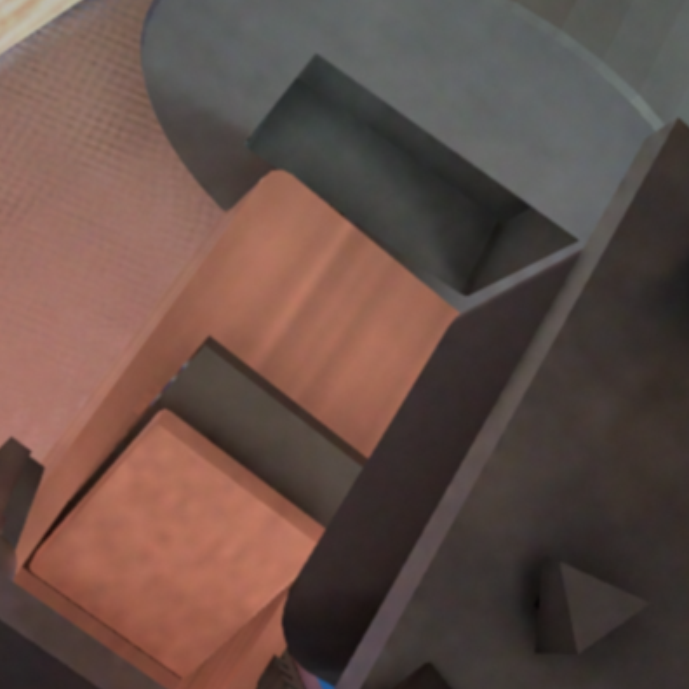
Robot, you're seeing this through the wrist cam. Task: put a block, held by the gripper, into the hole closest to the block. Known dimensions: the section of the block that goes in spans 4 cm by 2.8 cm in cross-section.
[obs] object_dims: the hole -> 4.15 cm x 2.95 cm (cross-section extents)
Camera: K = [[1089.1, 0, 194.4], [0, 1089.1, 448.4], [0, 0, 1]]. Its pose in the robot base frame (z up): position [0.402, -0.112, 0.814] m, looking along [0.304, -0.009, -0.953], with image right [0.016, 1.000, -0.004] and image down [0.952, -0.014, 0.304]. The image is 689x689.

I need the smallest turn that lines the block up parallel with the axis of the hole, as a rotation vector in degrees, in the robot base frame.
[-2, 1, 4]
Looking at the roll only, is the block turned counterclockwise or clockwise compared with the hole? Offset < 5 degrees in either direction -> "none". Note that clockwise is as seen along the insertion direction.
none
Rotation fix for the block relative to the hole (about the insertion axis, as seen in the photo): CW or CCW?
CCW
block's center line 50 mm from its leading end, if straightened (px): (189, 546)
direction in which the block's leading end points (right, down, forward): [0.55, -0.80, 0.25]
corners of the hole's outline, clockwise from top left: (316, 52), (579, 240), (465, 297), (242, 144)
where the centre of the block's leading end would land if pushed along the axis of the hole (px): (353, 251)
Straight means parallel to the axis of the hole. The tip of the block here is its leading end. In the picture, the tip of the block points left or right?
right
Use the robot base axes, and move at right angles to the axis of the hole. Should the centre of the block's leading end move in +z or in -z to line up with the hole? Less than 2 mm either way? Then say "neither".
+z
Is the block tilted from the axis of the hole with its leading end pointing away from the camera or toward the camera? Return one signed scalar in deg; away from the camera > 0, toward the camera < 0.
+1
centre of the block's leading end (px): (341, 272)
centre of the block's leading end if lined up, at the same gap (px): (385, 213)
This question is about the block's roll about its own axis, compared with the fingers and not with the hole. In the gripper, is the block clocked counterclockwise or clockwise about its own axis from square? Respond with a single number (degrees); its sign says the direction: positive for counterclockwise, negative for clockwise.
-1
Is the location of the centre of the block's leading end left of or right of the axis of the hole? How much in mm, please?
left, 1 mm
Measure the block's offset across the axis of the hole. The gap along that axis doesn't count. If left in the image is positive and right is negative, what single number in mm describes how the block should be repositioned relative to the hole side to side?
-1 mm
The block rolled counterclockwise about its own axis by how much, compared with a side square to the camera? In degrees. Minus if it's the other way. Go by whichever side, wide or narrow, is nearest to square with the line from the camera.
-12
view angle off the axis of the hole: 60 degrees
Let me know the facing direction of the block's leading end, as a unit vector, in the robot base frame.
[-0.68, 0.56, -0.48]
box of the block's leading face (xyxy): [216, 161, 482, 364]
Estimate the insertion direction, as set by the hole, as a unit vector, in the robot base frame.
[-0.73, 0.49, -0.48]
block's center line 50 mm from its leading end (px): (167, 530)
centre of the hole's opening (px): (399, 189)
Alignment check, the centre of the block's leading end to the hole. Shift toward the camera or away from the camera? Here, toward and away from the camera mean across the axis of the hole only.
toward
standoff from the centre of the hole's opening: 4 mm
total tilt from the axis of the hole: 5 degrees
